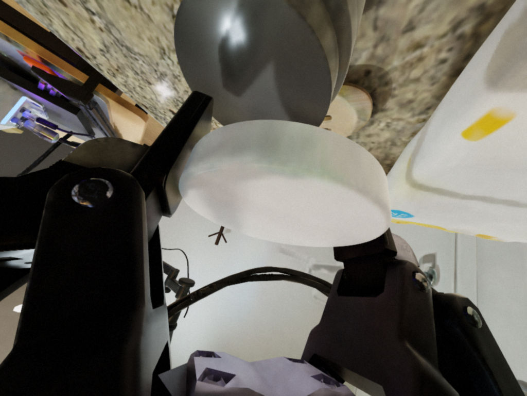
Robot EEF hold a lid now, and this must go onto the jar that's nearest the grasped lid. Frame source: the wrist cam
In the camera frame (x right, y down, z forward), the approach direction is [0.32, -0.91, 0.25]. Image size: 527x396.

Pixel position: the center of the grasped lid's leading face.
[278, 195]

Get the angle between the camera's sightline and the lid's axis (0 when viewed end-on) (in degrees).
63°

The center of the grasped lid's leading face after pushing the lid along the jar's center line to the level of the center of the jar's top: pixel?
[300, 129]

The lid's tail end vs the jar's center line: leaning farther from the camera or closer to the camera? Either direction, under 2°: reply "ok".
closer

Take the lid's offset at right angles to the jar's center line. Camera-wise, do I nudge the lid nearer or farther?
nearer

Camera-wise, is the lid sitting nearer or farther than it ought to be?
farther

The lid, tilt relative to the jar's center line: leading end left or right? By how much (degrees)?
left, 5°

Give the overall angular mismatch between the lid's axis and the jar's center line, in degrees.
12°
